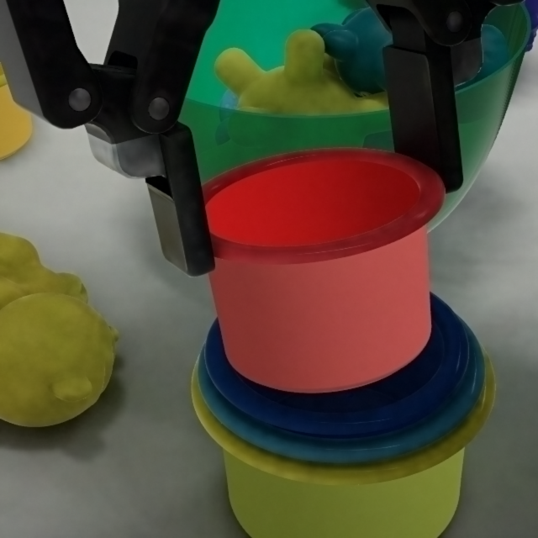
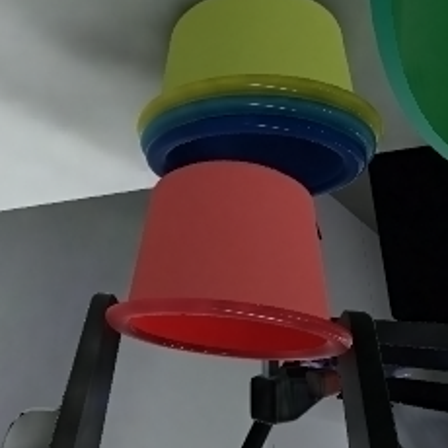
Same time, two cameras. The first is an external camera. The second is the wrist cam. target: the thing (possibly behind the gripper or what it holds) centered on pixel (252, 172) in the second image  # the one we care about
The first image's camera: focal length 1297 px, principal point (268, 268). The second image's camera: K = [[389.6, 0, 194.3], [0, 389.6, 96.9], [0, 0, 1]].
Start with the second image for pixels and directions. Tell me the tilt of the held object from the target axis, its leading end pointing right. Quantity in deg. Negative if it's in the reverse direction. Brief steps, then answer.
Leading end at (231, 198)
30 mm back along its center line: (227, 288)
If it were straight, that would be at (228, 291)
The difference has a component of 1.1 px left
At about 3.22 px/mm, that's 1.1 / 3.22 = 0.3 mm
Its back end leans asin(0.3 / 30) = 1° that way, so its leading end points right
Answer: +1
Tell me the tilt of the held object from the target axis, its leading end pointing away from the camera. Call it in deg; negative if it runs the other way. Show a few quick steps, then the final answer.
If it were straight, the held object would be seen about 74° from end-on
It's seen about 64° from end-on
Its back end leans 74 - 64 = 10° toward the camera, so its leading end points away from the camera
Answer: +10
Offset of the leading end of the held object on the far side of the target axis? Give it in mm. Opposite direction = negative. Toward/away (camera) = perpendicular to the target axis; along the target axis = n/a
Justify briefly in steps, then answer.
The second image: leading end at (231, 198), target at (252, 172)
The first image: leading end at (328, 343), target at (335, 338)
Let g be the gap along the axis, d the offset away from the second image's camera, and s the offset to the right in the second image
s ≈ -7.2 mm
In the second image it looks 9.0 mm out along the axis: 0.94 g + 0.34 d + 0.01 s = 9.0
In the first image it looks -1.2 mm out along the axis: 0.79 g - 0.53 d + 0.31 s = -1.2
Solving: g = 6.7 mm, d = 8.1 mm
Answer: +8.1
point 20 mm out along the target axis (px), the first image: (335, 280)
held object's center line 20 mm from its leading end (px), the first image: (319, 277)
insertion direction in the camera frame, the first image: [0.04, 0.82, 0.57]
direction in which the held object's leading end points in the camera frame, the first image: [0.13, 0.89, 0.43]
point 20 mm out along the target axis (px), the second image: (252, 232)
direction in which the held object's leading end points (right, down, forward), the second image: [0.10, -0.76, 0.64]
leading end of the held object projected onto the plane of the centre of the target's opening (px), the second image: (231, 179)
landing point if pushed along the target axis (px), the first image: (328, 362)
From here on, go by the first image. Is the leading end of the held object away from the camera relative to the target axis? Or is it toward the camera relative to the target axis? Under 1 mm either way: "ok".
toward
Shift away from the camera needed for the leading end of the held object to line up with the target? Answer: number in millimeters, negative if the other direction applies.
+10.7
